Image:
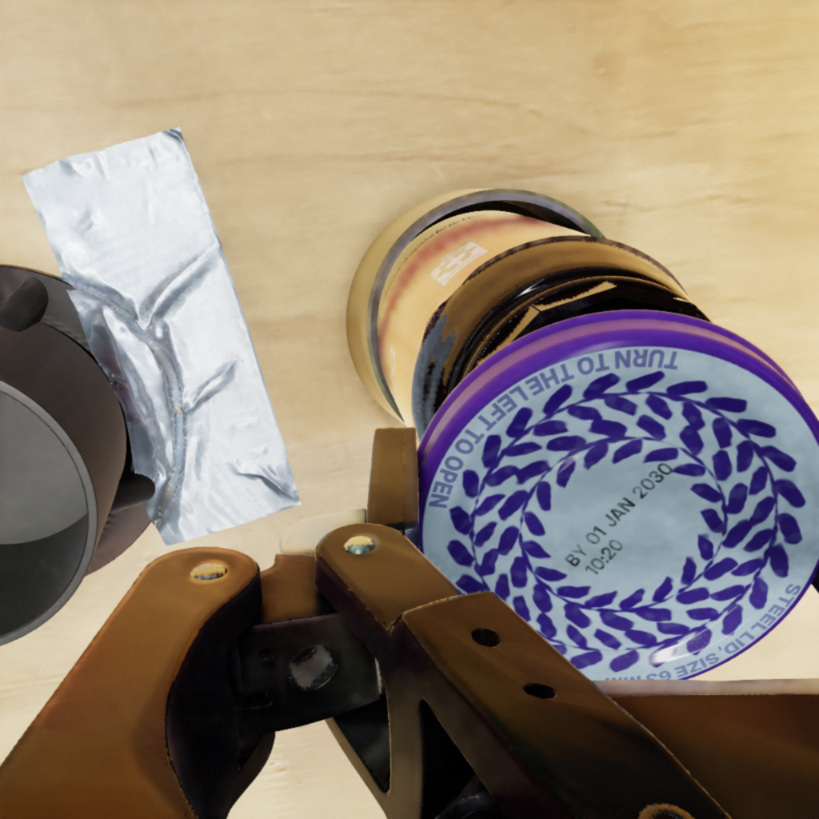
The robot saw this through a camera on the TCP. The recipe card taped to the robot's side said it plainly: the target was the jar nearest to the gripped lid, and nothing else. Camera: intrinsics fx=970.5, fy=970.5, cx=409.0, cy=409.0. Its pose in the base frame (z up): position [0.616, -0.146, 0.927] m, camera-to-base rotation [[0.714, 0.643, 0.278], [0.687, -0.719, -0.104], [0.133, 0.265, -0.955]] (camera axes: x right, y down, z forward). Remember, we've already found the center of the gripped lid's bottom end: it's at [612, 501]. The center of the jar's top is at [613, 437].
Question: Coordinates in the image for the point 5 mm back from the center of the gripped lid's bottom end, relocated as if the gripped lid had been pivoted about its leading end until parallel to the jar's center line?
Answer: [623, 513]
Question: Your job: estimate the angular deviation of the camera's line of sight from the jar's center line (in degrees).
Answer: 25.9 deg
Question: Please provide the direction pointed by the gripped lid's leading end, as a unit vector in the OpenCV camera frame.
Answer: [0.00, -0.44, 0.90]
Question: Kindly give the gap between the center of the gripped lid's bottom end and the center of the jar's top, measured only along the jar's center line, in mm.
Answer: 34.6 mm
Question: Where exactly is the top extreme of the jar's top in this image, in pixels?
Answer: [622, 286]
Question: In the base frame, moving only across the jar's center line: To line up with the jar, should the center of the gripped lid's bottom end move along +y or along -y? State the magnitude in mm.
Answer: +y, 8.2 mm
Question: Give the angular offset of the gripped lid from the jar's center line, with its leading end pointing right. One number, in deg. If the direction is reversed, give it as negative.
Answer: 7.4
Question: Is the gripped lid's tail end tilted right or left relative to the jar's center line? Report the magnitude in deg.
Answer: Left, 7.4 deg
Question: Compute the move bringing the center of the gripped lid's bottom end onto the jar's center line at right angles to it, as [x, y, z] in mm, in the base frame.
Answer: [8.9, 8.2, 0.0]
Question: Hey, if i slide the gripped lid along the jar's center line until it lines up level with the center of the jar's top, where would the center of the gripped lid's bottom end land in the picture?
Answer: [553, 438]
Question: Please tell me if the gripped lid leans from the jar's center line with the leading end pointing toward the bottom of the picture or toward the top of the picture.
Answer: Up
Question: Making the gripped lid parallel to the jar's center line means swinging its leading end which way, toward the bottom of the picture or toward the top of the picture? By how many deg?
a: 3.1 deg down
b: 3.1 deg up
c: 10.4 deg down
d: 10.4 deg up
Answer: c
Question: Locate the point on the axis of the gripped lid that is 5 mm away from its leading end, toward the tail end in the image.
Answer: [618, 518]
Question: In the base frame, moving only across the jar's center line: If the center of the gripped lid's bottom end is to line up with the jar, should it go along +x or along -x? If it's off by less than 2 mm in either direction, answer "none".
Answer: +x
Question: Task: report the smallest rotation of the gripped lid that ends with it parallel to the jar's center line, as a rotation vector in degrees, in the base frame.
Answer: [-13, -2, 0]
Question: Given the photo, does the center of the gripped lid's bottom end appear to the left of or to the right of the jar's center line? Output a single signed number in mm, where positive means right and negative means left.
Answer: -12.1
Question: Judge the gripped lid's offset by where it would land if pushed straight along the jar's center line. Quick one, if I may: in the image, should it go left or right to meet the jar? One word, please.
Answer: right
